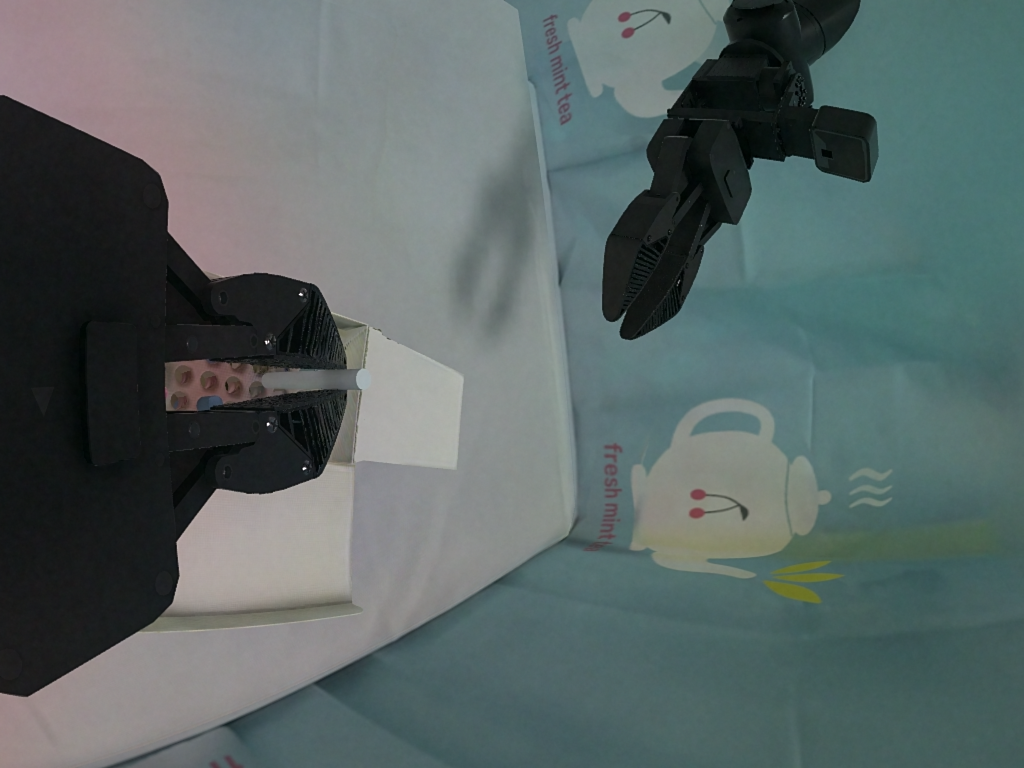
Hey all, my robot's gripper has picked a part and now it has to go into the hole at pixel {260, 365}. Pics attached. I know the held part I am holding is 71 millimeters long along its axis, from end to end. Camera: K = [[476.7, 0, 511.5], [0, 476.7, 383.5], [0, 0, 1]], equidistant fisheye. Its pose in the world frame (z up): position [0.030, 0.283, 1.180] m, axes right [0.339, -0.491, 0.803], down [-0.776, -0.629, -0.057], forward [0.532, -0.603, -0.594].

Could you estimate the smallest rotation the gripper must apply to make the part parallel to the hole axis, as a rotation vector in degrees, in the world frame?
[-9, -3, 0]
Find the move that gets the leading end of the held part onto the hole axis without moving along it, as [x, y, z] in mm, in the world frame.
[5.6, 5.6, 0.0]
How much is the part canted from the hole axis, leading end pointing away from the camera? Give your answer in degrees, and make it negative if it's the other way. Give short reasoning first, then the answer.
If it were straight, the part would be seen about 24° from end-on
It's seen about 33° from end-on
Its back end leans 33 - 24 = 9° away from the camera, so its leading end points towards the camera
=> -9
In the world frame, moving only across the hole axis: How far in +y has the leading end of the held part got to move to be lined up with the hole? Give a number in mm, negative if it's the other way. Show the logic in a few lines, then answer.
Move down in the image ≈ -7.9 mm, along [-0.65, -0.76, 0.00]
Move away from the camera ≈ 0.6 mm, along [0.76, -0.65, 0.00]
y: -7.9 × -0.76 + 0.6 × -0.65 = 5.6 mm
=> 5.6
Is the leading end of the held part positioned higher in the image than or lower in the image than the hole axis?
Lower
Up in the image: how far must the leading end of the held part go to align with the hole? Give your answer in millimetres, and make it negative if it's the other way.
7.9
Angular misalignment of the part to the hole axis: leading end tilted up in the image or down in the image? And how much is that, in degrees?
Up, 5°
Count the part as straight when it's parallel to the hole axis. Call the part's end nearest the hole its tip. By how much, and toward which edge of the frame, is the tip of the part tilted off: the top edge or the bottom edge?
5° toward the top edge
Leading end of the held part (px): (267, 380)
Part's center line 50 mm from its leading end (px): (330, 379)
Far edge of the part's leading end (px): (273, 379)
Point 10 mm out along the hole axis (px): (268, 364)
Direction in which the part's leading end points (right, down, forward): [-0.89, 0.00, 0.46]
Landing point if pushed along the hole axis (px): (262, 381)
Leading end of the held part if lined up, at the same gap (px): (265, 364)
